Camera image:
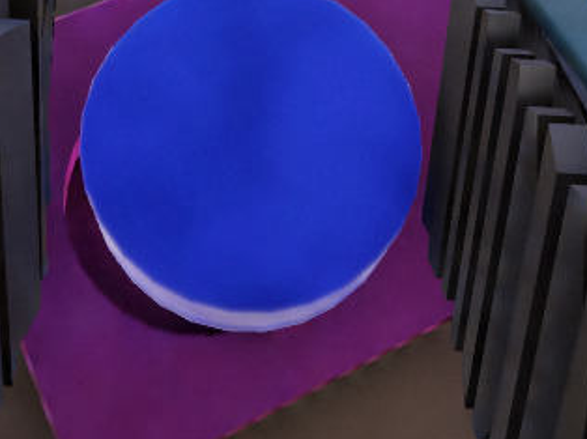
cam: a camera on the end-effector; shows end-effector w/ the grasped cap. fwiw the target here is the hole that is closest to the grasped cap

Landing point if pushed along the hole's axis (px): (212, 217)

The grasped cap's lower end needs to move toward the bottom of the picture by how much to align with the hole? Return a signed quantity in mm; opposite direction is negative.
-2.7
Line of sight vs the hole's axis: 12 degrees

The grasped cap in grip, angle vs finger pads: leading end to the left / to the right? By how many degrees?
0 degrees
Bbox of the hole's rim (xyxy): [64, 67, 330, 335]

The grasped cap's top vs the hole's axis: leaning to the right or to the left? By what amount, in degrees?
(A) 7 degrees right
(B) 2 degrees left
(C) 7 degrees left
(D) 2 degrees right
C
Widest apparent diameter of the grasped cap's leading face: 311 px
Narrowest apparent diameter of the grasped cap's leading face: 303 px
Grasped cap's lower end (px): (247, 168)
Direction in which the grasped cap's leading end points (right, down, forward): [0.00, 0.39, 0.92]
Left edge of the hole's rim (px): (63, 190)
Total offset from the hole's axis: 3.2 mm
